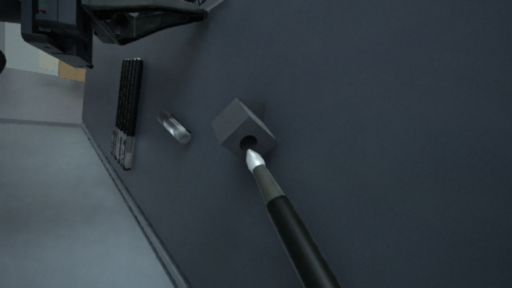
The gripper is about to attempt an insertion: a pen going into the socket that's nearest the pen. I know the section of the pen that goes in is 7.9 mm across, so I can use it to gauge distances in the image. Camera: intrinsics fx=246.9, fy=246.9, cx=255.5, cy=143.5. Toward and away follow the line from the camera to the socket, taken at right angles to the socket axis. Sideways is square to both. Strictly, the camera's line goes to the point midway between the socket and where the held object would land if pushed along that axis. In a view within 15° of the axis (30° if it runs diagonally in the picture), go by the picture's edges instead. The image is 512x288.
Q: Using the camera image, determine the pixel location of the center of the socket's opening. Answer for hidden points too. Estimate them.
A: (248, 143)
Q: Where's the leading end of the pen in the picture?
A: (248, 150)
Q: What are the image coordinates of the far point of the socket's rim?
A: (252, 149)
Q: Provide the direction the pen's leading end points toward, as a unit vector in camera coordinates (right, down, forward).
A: [-0.38, -0.64, 0.67]
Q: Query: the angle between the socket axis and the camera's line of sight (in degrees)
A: 37°
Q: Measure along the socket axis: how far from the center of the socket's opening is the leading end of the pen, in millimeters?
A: 2.0 mm
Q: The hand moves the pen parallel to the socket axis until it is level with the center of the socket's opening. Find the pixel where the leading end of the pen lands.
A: (247, 148)
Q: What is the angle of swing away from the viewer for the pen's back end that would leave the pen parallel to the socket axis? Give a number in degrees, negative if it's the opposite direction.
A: -10
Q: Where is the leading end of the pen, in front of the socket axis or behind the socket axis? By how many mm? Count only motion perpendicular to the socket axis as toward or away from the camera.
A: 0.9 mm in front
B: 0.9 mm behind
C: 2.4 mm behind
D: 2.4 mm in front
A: C
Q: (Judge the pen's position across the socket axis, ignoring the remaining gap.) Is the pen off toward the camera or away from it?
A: away
